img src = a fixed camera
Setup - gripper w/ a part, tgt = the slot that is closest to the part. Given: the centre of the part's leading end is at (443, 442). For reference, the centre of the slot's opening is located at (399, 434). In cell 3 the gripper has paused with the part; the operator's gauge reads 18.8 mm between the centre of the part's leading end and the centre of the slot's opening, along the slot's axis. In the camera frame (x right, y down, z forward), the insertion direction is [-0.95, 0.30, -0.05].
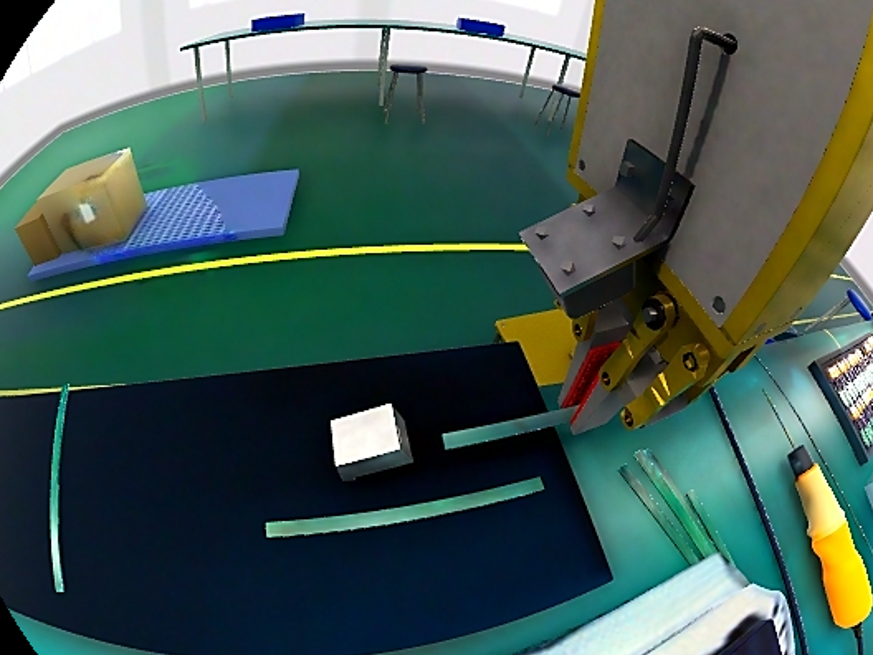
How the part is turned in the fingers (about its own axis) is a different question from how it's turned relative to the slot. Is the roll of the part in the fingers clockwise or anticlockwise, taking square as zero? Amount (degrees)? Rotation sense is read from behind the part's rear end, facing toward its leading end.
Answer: Can't tell exactly from this view: probably between 9° clockwise and 39° anticlockwise. A closer look or another angle would help.

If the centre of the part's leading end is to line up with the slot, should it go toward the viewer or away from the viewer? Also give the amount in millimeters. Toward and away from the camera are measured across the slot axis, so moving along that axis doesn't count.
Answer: Hard to tell from this view: probably between 12.0 mm toward and 4.0 mm away. I'd look again from closer, or from another side.

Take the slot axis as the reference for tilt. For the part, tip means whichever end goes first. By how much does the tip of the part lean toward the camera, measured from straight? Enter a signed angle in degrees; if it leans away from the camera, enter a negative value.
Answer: 20°

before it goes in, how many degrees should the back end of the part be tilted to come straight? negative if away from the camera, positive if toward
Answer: +20°

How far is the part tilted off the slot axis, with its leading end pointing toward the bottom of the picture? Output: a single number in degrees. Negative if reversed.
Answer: -6

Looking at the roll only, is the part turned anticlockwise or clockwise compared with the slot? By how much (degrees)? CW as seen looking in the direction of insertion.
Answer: Can't tell exactly from this view: somewhere between 4° clockwise and 43° anticlockwise. A closer look or another angle would help.
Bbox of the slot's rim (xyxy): [397, 425, 402, 444]
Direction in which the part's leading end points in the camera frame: [-0.93, 0.10, -0.35]
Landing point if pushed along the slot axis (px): (407, 452)
